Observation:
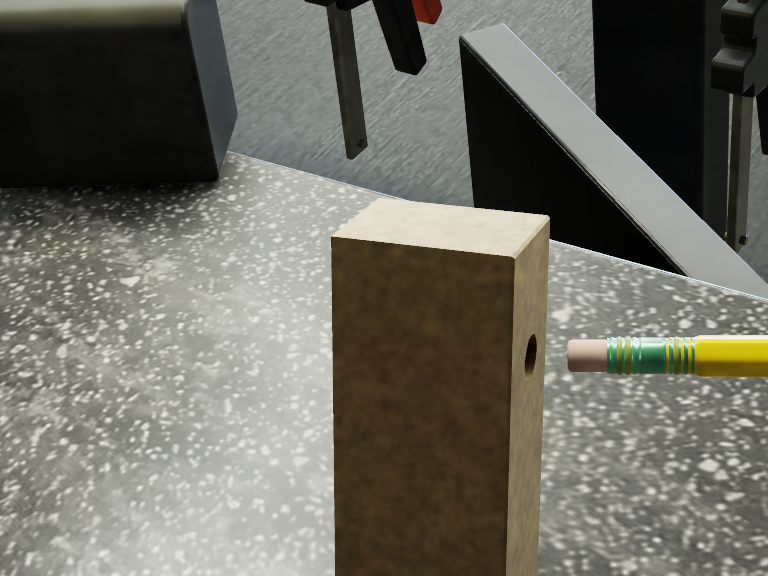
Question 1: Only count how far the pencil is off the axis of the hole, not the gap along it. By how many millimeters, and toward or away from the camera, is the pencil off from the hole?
3 mm toward the camera.
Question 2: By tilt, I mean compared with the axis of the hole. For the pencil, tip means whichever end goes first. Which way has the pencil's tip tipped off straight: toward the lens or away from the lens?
Toward the lens, by 10°.
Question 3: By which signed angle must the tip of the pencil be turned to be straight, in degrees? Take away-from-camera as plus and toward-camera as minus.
+10°
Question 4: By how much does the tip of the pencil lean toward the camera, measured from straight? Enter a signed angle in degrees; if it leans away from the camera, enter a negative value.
10°
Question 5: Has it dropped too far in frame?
No
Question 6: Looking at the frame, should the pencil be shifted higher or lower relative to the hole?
Lower
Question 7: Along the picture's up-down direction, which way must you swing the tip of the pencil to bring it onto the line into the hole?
Upward
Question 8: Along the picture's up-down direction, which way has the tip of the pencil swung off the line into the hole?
Downward
